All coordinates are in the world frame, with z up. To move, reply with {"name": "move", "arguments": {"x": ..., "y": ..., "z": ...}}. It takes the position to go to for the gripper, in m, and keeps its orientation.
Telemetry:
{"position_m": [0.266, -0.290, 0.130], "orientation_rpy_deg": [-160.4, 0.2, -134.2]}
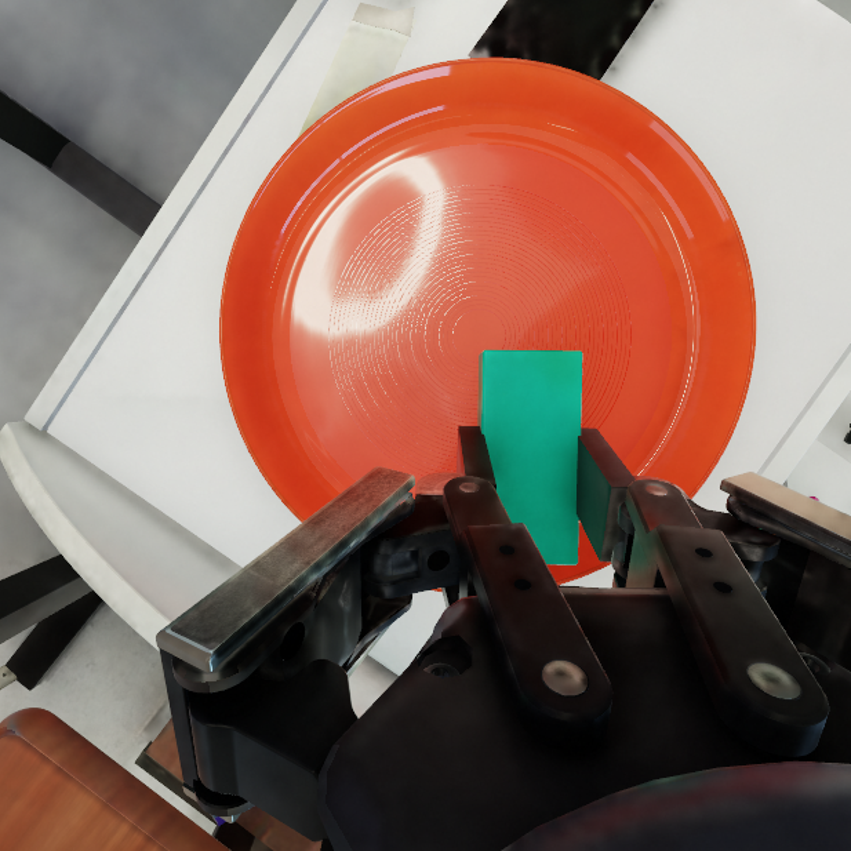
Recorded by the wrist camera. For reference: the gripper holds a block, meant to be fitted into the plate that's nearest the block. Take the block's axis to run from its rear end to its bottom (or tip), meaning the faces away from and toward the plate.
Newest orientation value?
[-160.4, 0.2, -134.2]
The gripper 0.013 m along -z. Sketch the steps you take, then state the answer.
Now at [0.266, -0.290, 0.130]
Move by [0.000, 0.000, -0.013]
x: 0.266 + 0.000 = 0.266
y: -0.290 + 0.000 = -0.290
z: 0.130 - 0.013 = 0.117
Answer: {"name": "move", "arguments": {"x": 0.266, "y": -0.290, "z": 0.117}}
